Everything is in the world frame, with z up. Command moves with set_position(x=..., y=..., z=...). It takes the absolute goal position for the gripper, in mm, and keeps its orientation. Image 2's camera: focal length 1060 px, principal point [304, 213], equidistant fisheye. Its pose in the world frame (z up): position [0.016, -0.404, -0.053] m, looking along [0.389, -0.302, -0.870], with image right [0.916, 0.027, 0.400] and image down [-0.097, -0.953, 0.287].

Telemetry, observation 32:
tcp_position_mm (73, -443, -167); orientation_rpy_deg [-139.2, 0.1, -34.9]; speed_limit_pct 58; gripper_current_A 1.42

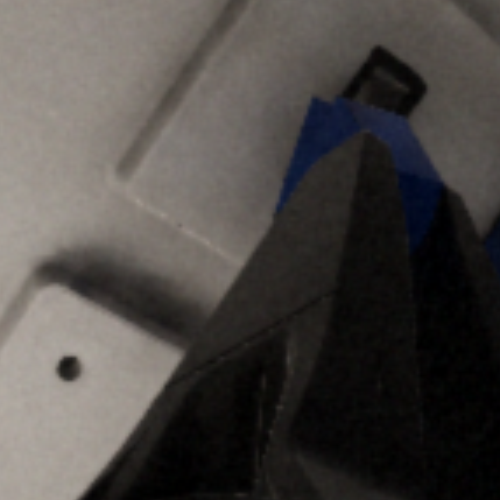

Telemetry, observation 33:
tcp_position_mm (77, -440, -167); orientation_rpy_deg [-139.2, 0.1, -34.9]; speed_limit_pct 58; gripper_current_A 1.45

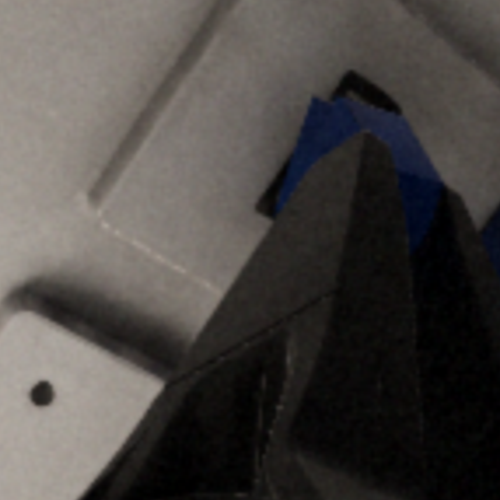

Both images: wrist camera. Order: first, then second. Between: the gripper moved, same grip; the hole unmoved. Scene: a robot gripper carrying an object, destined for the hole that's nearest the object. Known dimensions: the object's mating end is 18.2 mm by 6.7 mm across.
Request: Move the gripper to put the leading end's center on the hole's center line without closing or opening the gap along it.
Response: set_position(x=81, y=-440, z=-167)
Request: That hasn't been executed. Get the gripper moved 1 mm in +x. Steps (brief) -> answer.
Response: Now at (77, -440, -167)
Move by (1, 0, 0)
x: 77 + 1 = 78
y: -440 + 0 = -440
z: -167 + 0 = -167
Answer: set_position(x=78, y=-440, z=-167)
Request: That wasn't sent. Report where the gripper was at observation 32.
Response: (73, -443, -167)
